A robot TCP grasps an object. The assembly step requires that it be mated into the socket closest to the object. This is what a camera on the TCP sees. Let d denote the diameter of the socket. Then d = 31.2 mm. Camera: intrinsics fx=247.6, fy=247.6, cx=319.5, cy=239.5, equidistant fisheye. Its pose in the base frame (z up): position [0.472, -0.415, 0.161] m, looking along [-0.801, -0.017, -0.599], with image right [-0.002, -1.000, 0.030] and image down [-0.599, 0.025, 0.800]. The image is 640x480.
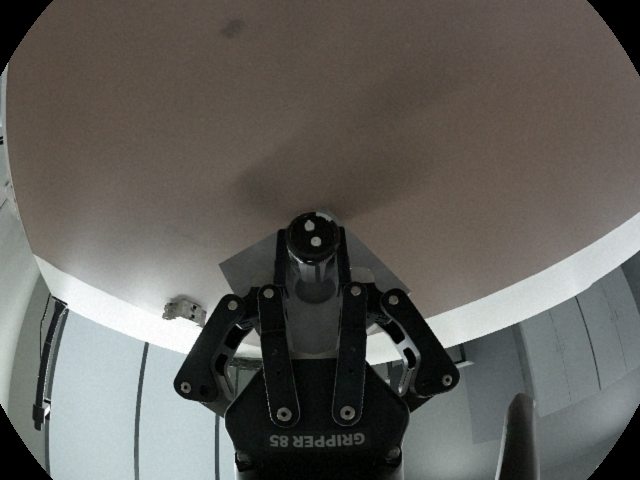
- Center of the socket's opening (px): [314, 284]
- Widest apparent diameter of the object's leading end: 43 px
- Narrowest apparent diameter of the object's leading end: 40 px
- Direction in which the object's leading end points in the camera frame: [-0.01, 0.44, 0.90]
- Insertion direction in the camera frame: [0.00, 0.60, 0.80]
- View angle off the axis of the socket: 27 degrees
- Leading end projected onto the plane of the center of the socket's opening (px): [314, 270]
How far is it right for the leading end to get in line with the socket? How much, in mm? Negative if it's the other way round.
0
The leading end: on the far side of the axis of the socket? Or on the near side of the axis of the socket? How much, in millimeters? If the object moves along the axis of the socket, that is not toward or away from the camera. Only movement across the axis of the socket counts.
Far side, 11 mm
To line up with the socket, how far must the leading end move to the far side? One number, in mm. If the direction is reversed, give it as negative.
-11
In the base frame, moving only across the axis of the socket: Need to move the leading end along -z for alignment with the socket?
No
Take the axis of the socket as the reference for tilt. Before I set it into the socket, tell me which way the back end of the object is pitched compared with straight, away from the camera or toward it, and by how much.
Toward the camera by 11°
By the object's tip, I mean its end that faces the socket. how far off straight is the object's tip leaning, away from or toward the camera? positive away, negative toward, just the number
+11°
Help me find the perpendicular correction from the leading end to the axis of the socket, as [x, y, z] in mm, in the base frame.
[0.0, -0.4, 11.0]
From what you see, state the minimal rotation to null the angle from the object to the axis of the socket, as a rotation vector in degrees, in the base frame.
[0, 11, 0]
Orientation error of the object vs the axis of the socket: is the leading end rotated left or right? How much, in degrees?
0 degrees
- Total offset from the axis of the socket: 11 mm
